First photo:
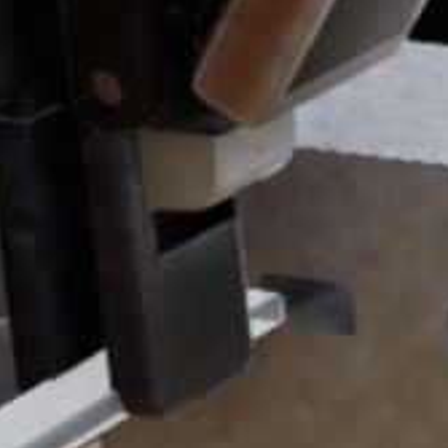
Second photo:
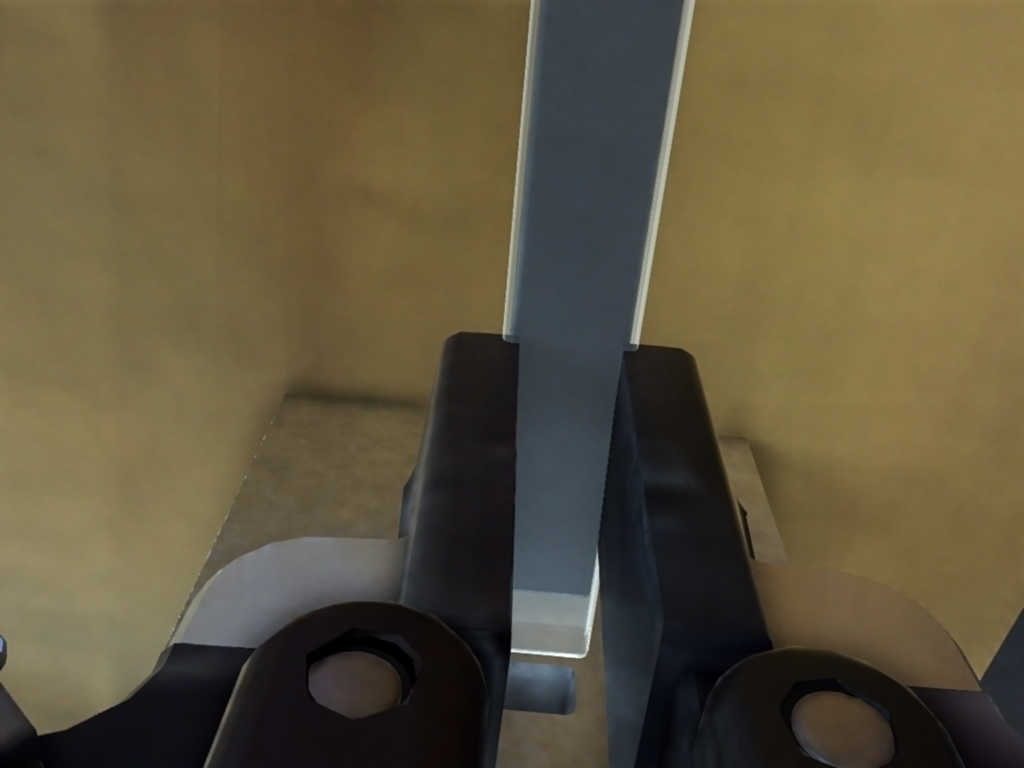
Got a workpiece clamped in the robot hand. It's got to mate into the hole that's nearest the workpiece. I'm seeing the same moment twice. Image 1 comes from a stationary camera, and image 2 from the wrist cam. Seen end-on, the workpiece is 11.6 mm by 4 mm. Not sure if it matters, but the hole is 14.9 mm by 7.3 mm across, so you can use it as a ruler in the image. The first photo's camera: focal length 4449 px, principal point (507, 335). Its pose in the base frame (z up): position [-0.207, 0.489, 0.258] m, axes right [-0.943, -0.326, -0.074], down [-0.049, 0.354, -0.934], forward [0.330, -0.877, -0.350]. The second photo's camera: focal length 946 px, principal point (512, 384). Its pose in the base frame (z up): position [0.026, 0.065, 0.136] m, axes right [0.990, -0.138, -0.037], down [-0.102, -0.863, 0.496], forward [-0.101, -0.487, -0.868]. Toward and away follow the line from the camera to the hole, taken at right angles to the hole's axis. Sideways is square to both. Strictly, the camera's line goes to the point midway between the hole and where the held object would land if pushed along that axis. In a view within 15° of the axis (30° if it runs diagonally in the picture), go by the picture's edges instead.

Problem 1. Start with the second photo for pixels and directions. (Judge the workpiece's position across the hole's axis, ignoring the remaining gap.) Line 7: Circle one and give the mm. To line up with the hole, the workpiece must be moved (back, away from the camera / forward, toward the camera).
Back, away from the camera, 4 mm
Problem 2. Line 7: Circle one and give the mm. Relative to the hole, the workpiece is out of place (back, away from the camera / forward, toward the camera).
Forward, toward the camera, 4 mm
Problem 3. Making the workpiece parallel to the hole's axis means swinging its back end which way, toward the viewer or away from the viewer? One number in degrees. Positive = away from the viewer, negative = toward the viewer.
-1
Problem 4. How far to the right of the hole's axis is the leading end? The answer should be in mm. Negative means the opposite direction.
2
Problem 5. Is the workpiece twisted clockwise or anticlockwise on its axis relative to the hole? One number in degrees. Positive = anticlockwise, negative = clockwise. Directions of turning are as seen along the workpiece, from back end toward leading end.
-1
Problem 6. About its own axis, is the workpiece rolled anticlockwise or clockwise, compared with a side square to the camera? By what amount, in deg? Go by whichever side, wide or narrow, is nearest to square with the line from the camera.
4° anticlockwise
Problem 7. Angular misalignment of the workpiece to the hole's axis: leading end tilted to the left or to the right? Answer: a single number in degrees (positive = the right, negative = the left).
1
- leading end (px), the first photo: (248, 301)
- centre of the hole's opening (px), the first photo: (307, 304)
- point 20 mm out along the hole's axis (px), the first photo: (219, 355)
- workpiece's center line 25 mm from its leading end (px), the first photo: (135, 369)
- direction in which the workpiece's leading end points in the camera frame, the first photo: [0.52, -0.35, 0.78]
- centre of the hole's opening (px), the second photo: (511, 684)
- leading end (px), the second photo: (532, 642)
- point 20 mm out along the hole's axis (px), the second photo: (529, 549)
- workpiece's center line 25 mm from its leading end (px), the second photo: (556, 442)
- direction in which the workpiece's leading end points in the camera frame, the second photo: [-0.08, 0.87, 0.48]
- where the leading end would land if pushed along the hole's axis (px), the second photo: (521, 714)
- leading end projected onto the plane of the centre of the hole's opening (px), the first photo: (296, 273)
